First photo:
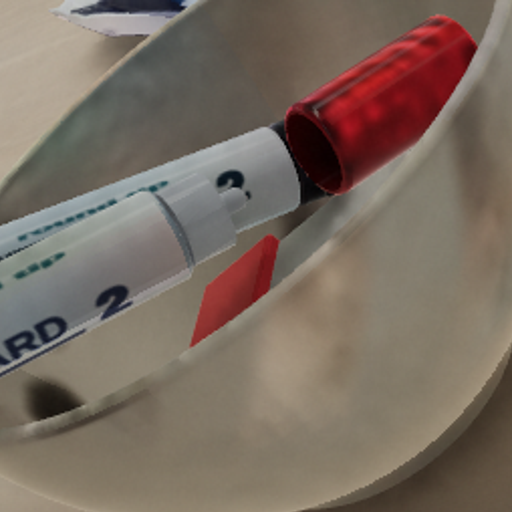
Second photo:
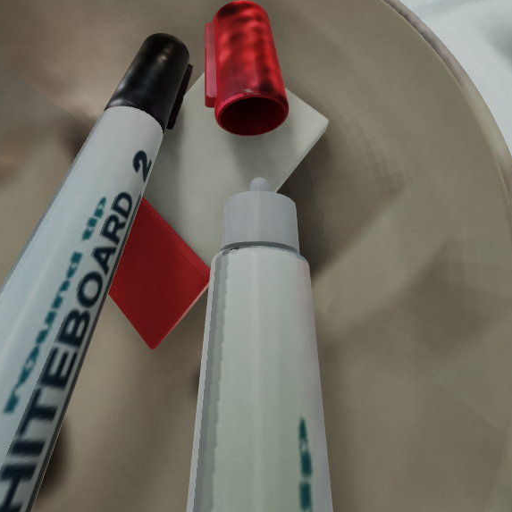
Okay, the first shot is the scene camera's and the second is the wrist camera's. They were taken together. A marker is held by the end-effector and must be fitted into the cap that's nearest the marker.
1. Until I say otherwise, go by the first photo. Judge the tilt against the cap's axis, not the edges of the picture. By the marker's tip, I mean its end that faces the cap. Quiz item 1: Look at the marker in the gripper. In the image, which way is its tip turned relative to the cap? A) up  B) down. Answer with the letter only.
B
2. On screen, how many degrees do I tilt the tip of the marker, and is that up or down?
6°, up
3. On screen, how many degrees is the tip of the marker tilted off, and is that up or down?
6°, down
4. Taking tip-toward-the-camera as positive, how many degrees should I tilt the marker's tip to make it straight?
-5 degrees
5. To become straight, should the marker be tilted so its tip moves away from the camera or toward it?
It should be tilted so its tip moves away from the camera.
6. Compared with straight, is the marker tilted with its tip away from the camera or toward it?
It's tilted with its tip toward the camera.
